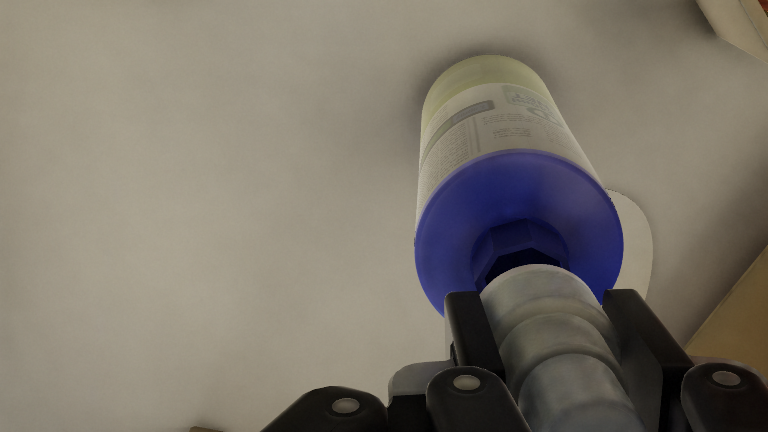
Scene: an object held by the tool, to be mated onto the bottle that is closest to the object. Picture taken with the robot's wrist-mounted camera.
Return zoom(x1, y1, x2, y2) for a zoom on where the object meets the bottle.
zoom(360, 112, 680, 432)
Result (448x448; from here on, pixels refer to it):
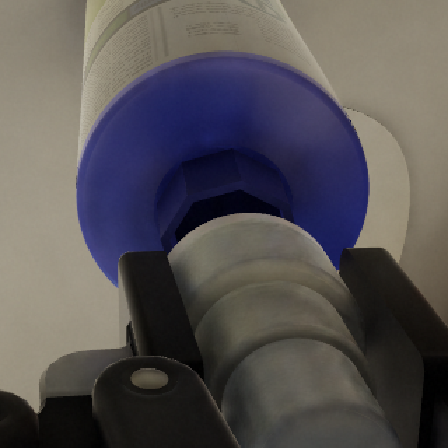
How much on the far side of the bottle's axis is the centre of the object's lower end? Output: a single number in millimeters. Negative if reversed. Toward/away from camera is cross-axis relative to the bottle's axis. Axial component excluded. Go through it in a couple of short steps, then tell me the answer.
Leading end at (243, 299), bottle at (231, 246)
Gap along the axis ≈ 12.6 mm
Pushed straight on, it lands at (234, 259)
Its miss has a component of 14.2 px to the far side
Scale that way ≈ 5.63 px/mm
Offset = 14.2 / 5.63 = 2.5 mm
So: +2.5
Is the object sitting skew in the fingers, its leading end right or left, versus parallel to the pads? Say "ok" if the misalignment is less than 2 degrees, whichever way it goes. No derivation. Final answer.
ok
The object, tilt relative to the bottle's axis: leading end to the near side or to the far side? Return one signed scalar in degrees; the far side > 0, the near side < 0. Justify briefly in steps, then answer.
Leading end at (243, 299)
30 mm back along its center line: (288, 396)
If it were straight, that would be at (270, 418)
The difference has a component of 16.9 px to the near side
At about 6.78 px/mm, that's 16.9 / 6.78 = 2.5 mm
Its back end leans asin(2.5 / 30) = 5° that way, so its leading end points to the far side
So: +5
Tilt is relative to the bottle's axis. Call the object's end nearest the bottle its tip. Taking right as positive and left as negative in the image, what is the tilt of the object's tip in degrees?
-5°
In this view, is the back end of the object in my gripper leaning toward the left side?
No
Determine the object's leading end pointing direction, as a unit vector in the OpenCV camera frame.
[-0.01, -0.28, 0.96]
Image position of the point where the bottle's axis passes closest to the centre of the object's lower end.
(239, 284)
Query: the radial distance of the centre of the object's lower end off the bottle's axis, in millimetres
2.5 mm
